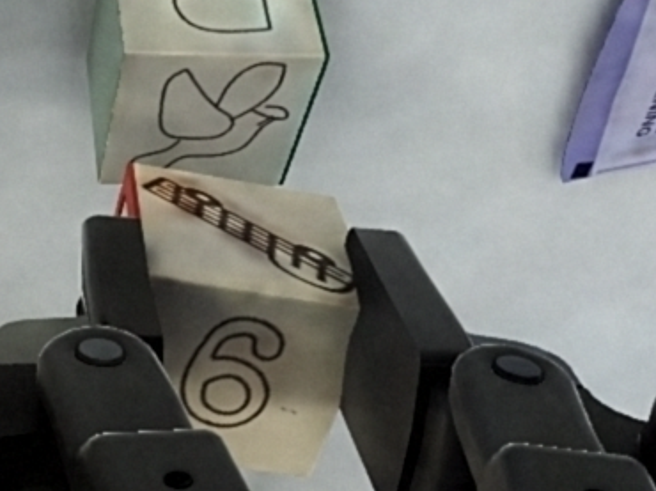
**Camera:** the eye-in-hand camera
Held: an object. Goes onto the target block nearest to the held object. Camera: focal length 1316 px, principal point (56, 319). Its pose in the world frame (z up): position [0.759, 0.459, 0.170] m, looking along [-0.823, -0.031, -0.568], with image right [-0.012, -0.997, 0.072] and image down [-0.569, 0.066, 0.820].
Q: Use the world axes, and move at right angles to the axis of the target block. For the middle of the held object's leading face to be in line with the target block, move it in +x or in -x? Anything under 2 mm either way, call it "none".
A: +x
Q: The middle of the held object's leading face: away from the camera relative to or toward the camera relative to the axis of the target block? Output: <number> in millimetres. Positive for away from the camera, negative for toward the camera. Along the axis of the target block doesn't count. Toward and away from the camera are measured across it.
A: 2.3
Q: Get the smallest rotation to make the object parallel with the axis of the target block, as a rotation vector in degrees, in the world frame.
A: [4, -20, 0]
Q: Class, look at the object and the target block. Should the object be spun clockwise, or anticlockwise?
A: anticlockwise
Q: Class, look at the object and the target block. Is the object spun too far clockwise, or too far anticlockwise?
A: clockwise
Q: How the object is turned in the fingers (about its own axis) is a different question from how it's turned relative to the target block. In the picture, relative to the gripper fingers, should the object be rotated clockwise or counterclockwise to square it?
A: It should be rotated counterclockwise.
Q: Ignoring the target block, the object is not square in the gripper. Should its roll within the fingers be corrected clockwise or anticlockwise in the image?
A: Anticlockwise
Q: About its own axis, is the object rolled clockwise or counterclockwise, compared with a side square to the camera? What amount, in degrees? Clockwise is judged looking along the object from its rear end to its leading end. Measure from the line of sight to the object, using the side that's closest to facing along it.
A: Clockwise, 23 degrees
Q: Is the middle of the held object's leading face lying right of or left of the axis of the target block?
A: Left
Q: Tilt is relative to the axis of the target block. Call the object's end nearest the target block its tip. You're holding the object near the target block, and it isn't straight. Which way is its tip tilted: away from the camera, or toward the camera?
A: away
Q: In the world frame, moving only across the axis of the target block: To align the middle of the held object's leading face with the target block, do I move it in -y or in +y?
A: -y
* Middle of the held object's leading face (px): (207, 261)
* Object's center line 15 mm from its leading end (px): (217, 321)
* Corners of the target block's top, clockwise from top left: (122, 51), (331, 56), (283, 188), (96, 186)
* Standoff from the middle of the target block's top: 24.5 mm
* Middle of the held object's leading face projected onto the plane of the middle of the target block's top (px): (185, 139)
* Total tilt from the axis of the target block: 20 degrees
